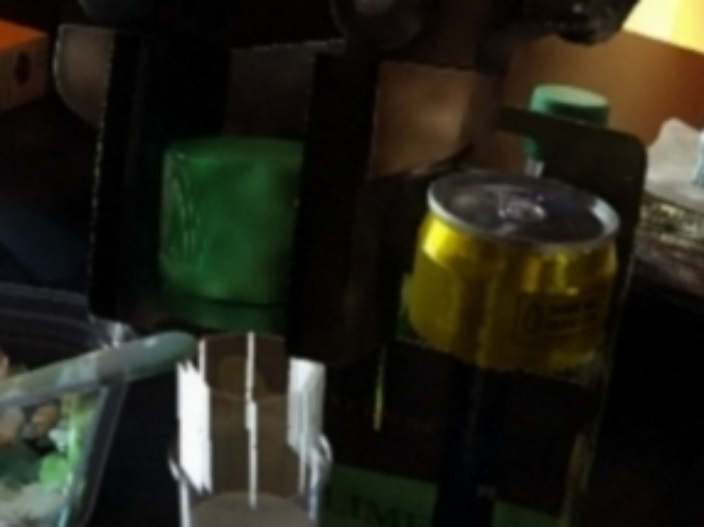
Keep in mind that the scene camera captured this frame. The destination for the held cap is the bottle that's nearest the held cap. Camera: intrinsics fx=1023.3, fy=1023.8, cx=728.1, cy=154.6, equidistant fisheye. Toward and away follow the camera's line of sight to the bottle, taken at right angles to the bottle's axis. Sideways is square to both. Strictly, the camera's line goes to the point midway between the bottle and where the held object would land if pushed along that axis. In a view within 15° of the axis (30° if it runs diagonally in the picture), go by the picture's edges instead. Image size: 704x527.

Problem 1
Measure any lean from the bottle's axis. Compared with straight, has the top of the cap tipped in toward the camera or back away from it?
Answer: It has tipped 10 degrees back away from the camera.
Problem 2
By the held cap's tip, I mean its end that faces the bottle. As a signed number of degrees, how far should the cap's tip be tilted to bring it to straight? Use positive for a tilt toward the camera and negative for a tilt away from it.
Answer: -10°
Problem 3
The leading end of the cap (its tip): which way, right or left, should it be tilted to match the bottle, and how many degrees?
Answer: Left, 2°
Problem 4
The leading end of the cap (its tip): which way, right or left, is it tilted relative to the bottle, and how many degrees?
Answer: Right, 2°
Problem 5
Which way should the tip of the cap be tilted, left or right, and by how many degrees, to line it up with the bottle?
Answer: Left, 2 degrees
